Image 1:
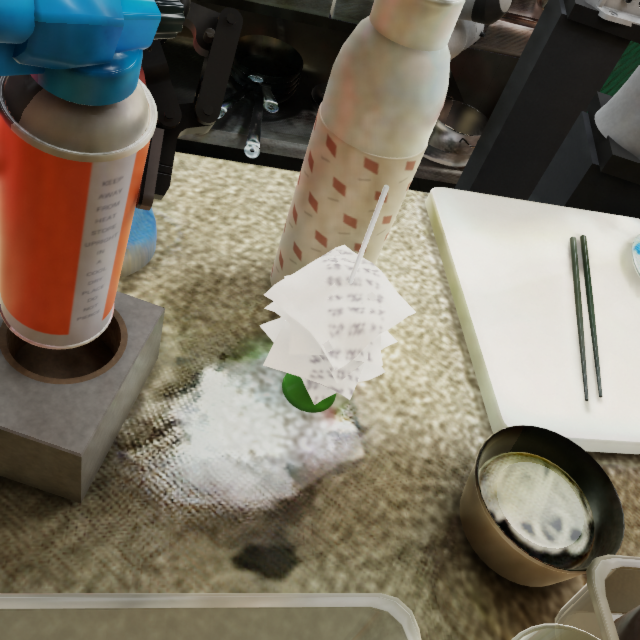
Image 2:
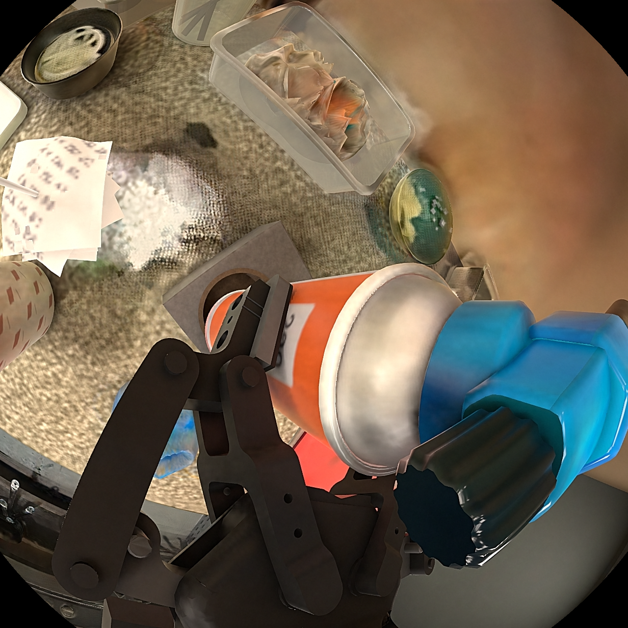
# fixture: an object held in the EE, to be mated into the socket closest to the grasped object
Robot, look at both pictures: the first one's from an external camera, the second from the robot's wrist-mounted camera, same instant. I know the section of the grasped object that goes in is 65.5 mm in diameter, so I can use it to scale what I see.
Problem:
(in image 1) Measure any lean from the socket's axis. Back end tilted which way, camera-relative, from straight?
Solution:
Toward the camera.

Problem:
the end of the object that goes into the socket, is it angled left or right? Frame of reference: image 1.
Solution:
left

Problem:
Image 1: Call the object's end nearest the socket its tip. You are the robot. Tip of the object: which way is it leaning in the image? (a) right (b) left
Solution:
b

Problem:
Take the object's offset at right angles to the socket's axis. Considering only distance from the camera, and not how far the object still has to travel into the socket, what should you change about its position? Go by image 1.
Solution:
Move it closer to the camera

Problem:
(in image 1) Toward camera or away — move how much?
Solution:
11.7 mm toward the camera.

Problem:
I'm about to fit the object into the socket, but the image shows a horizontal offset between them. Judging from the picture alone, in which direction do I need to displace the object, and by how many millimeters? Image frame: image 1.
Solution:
Right, 3.7 mm.

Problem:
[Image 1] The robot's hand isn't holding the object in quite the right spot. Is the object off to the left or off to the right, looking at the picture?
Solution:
It's off to the left.

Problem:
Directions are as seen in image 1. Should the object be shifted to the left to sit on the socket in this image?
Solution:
No
